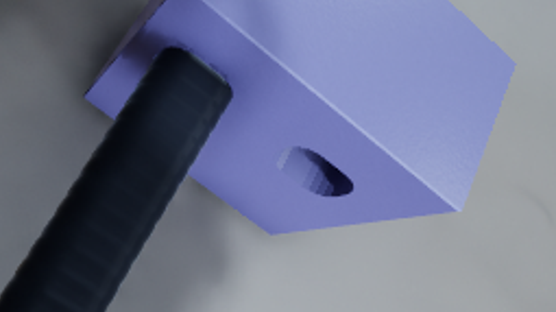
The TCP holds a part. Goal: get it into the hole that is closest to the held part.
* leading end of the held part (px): (194,75)
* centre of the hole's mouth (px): (192,78)
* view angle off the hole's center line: 58 degrees

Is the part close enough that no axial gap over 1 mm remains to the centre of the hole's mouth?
yes
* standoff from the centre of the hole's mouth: 0.6 mm
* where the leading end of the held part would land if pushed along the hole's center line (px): (195,74)
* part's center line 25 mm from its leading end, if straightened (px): (159,133)
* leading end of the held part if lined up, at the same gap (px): (191,80)

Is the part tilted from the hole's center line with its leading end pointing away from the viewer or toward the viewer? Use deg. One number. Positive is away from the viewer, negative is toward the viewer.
1

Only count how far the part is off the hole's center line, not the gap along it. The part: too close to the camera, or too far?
Too close
